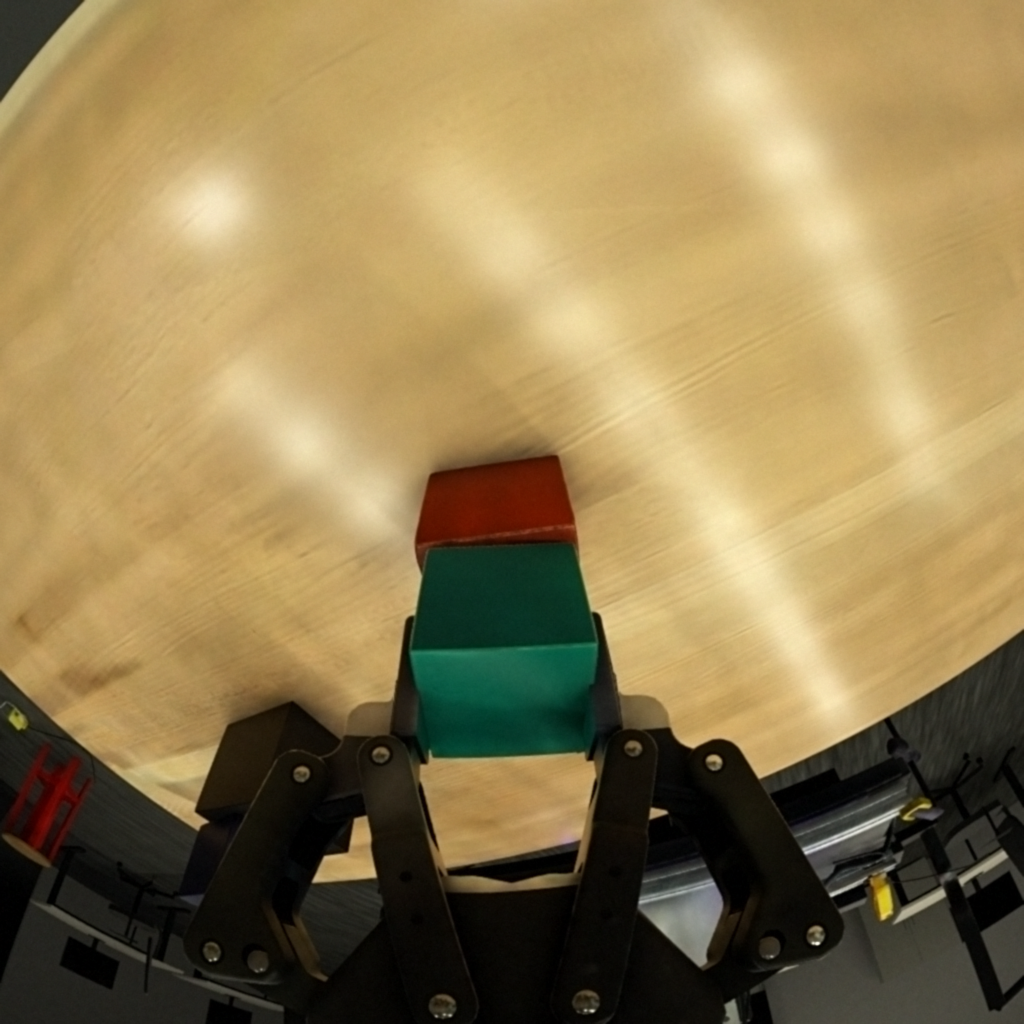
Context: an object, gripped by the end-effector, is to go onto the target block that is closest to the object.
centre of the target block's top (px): (505, 599)
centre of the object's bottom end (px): (504, 603)
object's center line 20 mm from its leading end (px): (505, 646)
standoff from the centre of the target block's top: 2.6 mm
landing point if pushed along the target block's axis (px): (504, 598)
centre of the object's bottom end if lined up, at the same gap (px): (505, 604)
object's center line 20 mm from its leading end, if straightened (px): (505, 648)

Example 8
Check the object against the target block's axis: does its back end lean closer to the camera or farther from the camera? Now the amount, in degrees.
1 deg closer

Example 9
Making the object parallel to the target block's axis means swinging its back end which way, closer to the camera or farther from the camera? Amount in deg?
1 deg farther

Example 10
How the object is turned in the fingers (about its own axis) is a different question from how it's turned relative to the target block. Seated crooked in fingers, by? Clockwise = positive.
-2°

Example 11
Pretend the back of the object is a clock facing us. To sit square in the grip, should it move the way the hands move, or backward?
It should move the way the hands move, 2°.

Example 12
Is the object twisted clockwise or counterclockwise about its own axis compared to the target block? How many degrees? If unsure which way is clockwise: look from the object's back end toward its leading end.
6 deg clockwise

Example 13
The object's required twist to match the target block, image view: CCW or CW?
CCW

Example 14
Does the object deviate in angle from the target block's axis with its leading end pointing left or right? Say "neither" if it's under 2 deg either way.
neither

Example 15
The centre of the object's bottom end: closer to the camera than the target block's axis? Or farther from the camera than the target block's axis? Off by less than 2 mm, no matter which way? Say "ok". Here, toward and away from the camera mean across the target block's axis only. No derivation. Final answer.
ok

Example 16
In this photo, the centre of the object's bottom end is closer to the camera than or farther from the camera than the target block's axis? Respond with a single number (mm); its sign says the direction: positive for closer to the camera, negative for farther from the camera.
+0.2
